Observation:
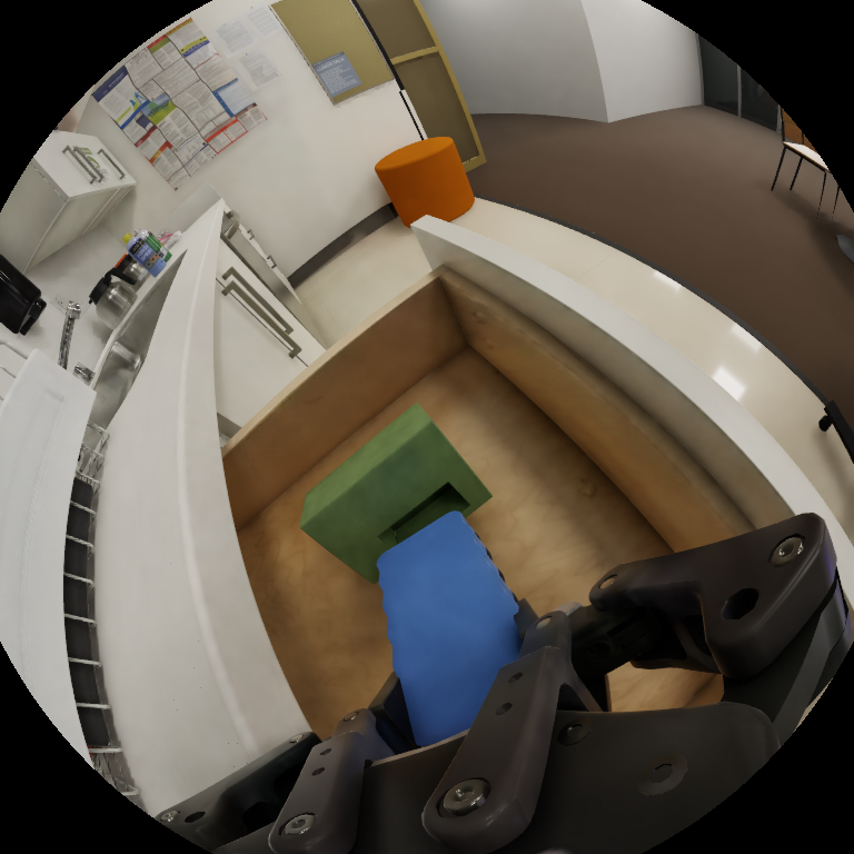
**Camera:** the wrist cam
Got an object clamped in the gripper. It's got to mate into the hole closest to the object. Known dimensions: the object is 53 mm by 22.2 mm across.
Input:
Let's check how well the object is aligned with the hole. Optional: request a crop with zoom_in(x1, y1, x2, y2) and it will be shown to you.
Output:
zoom_in(270, 400, 640, 770)
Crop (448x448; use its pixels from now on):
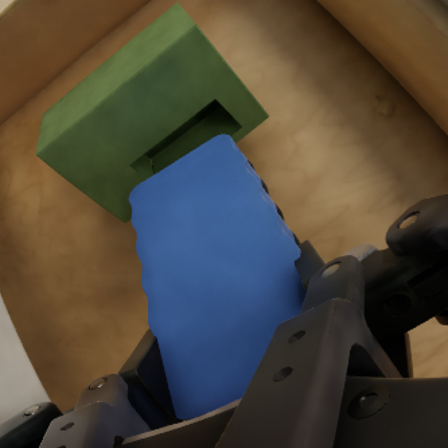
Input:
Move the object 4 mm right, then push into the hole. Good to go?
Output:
No. Roll the object 6° counterclockwise, as seen from its back end. Then make that move, and guide it straight in.
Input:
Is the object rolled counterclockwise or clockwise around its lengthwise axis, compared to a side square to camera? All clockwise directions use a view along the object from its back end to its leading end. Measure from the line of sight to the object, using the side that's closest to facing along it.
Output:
counterclockwise
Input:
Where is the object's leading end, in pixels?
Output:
[189, 175]
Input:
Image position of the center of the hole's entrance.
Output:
[186, 146]
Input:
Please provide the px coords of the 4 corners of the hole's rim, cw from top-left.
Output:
[128, 165], [216, 97], [242, 127], [158, 190]
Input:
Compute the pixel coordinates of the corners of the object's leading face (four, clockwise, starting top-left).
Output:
[131, 186], [221, 131], [244, 162], [159, 214]
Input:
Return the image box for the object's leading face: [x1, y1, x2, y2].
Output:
[131, 131, 244, 214]
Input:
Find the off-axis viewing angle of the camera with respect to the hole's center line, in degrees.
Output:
37°
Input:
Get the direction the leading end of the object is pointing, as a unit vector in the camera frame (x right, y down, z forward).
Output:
[-0.21, -0.29, 0.93]
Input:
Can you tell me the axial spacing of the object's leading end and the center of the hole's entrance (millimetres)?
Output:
21 mm
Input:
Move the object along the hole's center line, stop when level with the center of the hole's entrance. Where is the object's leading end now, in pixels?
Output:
[179, 148]
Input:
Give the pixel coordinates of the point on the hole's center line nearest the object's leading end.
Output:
[196, 172]
